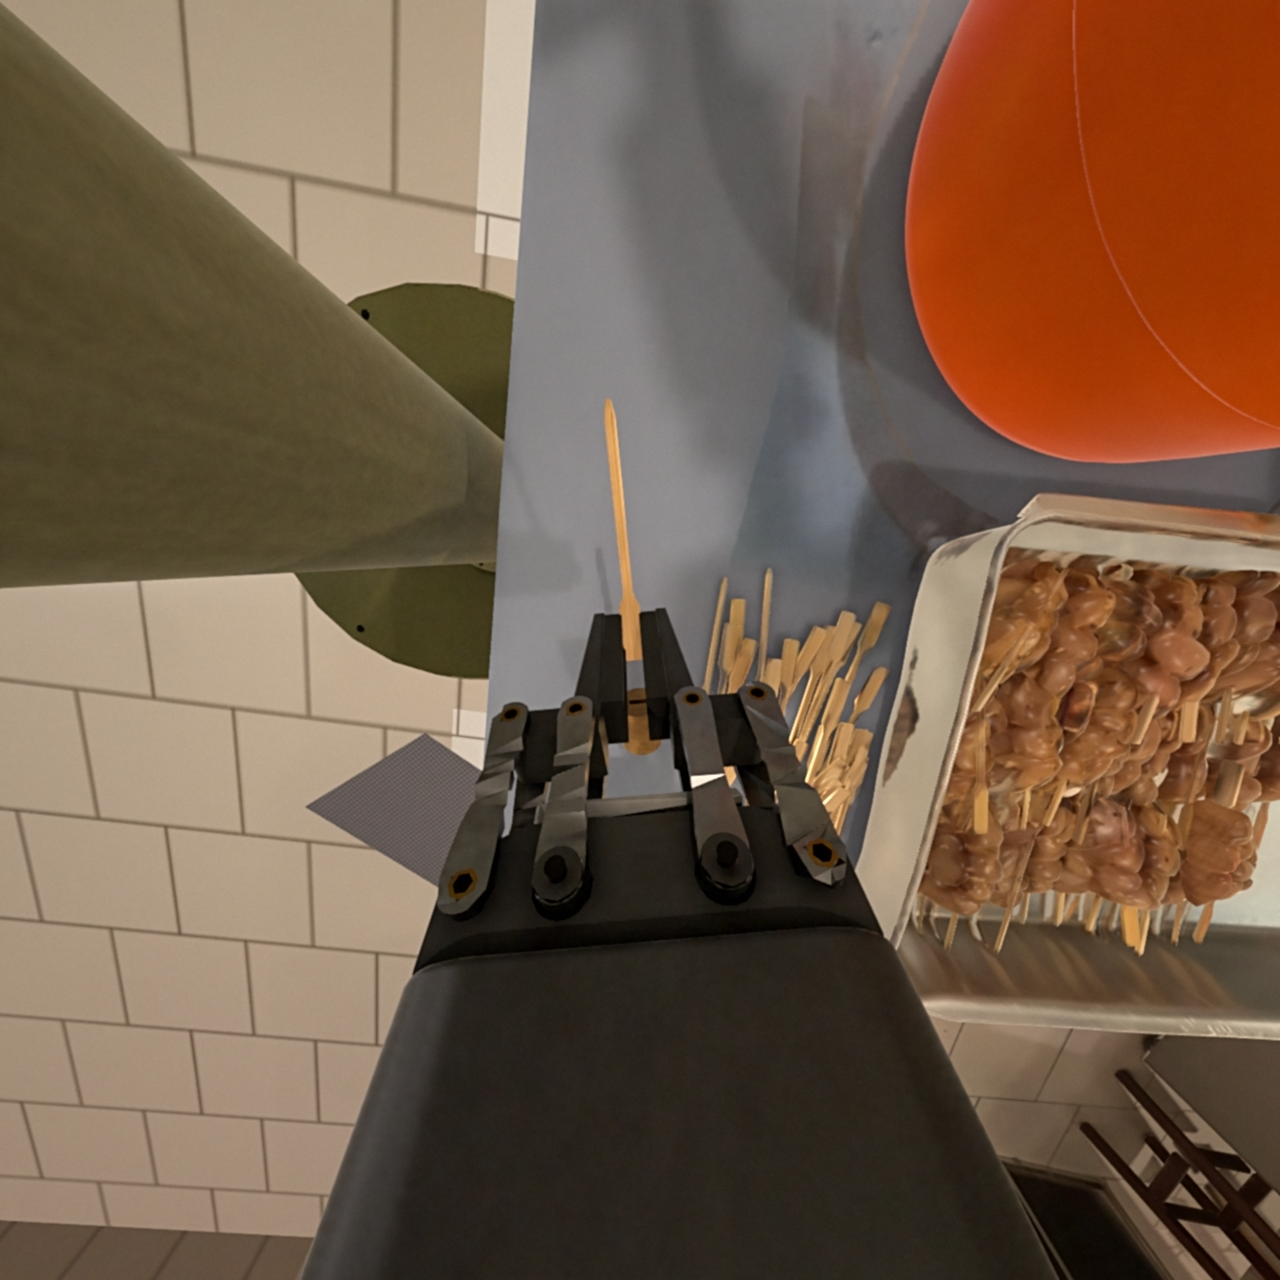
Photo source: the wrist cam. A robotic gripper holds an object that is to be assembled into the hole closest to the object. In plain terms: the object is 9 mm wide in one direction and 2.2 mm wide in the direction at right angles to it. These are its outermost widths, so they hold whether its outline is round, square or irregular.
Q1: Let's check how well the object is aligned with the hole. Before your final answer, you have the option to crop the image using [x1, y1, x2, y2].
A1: [540, 560, 710, 730]
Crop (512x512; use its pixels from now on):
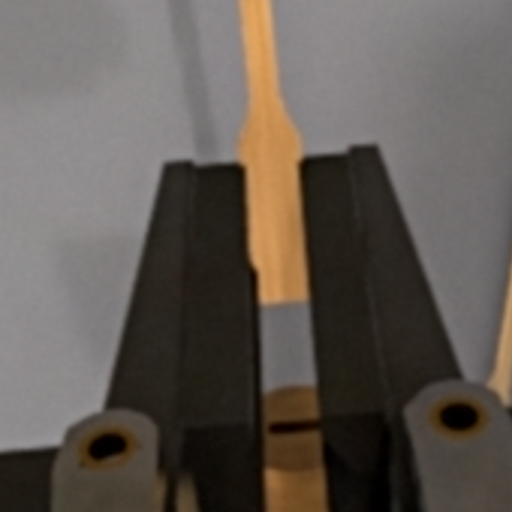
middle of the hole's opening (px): (297, 426)
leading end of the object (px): (285, 297)
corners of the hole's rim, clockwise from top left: (268, 422), (325, 418), (326, 430), (268, 435)
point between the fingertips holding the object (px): (277, 227)
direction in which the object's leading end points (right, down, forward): [0.08, 0.83, 0.55]

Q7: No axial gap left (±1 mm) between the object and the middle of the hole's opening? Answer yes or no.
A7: no
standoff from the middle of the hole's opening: 29 mm
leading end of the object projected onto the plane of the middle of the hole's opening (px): (298, 434)

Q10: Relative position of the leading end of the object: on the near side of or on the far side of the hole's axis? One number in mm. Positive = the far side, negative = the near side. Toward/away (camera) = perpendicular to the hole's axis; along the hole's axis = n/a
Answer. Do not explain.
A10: -2

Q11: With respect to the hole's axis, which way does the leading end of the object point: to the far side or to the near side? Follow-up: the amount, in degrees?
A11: 0°

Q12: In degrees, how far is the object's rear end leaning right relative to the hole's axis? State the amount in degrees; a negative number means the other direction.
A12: 0
